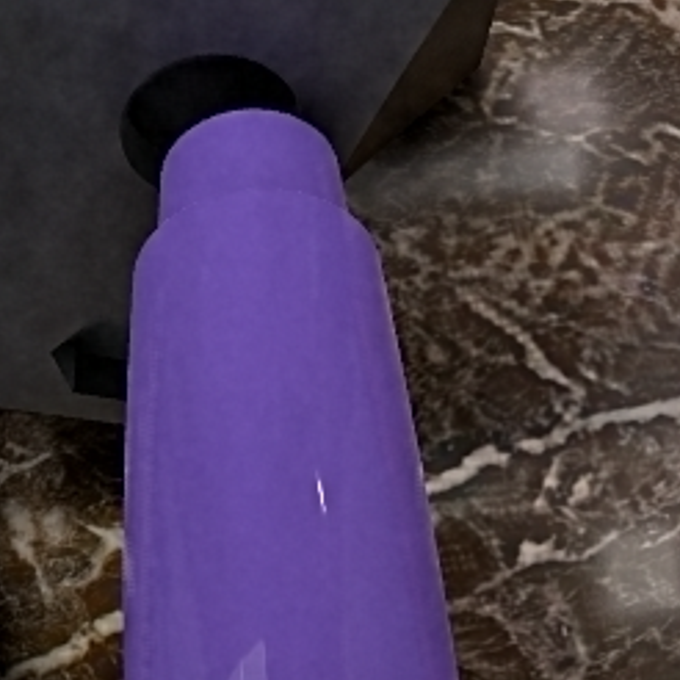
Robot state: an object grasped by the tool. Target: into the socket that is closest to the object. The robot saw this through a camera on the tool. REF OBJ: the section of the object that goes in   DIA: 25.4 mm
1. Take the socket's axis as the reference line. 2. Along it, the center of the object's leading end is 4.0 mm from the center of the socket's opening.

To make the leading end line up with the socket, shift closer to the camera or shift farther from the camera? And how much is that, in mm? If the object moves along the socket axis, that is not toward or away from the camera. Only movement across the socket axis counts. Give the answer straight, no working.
5.3 mm closer
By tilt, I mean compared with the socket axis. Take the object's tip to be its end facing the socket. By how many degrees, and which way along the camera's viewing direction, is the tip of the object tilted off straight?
4° toward the camera
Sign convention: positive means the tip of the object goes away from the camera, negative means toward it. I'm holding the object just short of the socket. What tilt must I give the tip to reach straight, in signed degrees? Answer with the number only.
4
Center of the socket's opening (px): (211, 131)
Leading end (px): (249, 174)
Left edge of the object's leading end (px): (161, 181)
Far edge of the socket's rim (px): (217, 200)
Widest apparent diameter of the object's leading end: 177 px
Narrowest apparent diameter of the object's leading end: 129 px
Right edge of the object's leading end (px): (337, 170)
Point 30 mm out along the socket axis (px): (216, 271)
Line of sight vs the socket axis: 33 degrees
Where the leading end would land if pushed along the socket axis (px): (248, 158)
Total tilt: 4 degrees
